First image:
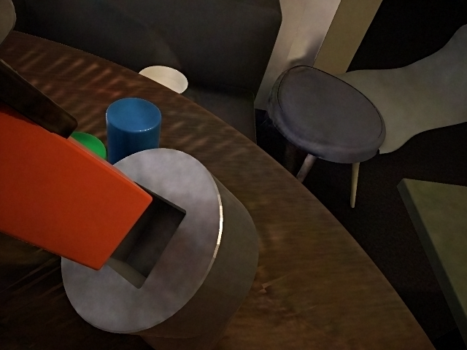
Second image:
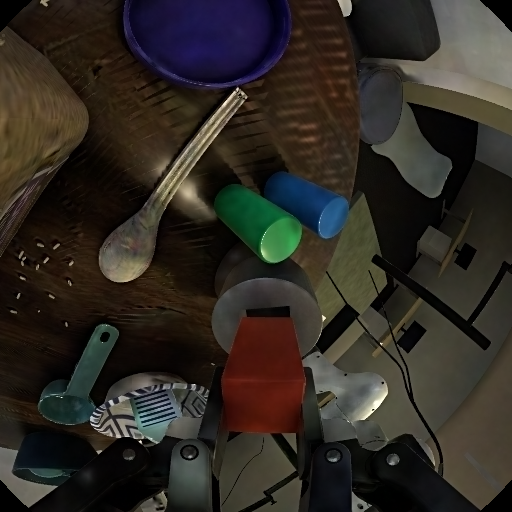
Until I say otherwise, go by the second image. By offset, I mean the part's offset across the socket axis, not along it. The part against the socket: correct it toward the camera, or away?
away
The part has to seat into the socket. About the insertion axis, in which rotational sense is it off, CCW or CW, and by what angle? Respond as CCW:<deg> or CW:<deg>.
CW:6
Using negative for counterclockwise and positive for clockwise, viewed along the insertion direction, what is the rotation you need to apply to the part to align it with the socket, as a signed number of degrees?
-6°
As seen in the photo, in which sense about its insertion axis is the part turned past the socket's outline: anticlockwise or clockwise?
clockwise
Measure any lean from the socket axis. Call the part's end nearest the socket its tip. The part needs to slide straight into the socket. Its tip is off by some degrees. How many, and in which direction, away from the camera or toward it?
12 degrees, away from the camera.
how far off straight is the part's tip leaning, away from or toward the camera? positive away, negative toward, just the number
+12°
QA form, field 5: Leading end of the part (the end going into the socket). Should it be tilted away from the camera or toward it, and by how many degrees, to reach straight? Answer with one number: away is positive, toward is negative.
-12°
